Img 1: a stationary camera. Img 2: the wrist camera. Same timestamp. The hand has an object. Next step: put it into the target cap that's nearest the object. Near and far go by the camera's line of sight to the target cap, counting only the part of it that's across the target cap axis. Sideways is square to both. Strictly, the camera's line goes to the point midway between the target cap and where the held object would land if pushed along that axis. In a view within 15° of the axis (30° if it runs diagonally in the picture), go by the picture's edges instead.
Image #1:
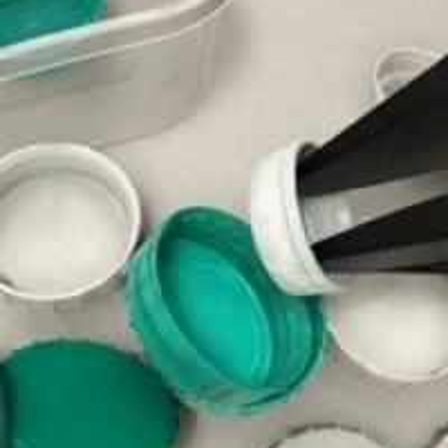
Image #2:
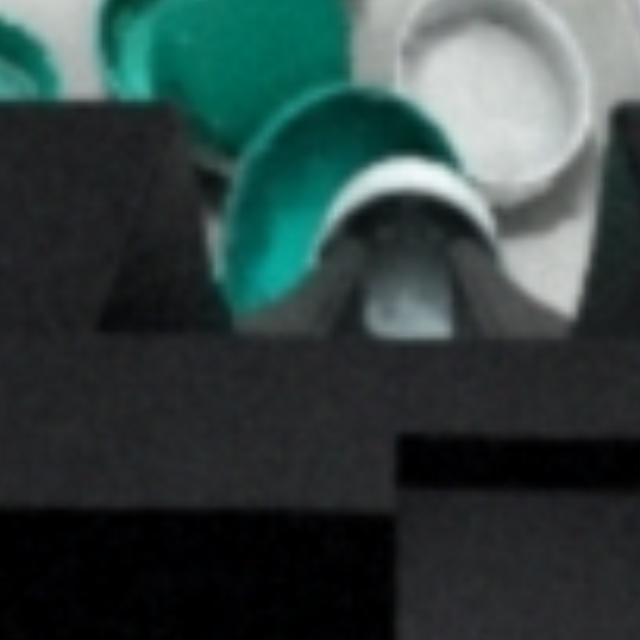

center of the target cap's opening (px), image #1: (239, 294)
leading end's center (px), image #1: (278, 227)
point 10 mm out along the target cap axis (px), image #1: (274, 270)
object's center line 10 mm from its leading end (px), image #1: (327, 215)
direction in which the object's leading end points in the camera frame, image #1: [-0.80, 0.16, 0.57]
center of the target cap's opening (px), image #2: (351, 235)
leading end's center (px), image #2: (410, 248)
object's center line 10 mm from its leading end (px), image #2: (408, 296)
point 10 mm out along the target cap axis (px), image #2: (363, 257)
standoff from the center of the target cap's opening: 16 mm
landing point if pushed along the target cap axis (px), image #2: (386, 215)
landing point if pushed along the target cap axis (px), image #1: (221, 268)
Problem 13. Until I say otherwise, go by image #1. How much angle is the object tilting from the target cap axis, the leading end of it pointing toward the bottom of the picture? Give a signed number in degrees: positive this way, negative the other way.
-20
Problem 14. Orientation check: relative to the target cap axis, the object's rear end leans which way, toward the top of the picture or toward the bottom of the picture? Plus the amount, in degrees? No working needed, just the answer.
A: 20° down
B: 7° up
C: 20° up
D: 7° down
A
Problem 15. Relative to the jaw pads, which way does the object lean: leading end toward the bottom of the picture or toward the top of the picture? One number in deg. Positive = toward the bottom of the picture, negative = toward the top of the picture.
-2
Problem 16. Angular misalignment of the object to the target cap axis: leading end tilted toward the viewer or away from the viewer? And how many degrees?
toward, 7°
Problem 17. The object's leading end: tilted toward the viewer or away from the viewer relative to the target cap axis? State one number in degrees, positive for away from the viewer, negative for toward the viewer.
-7
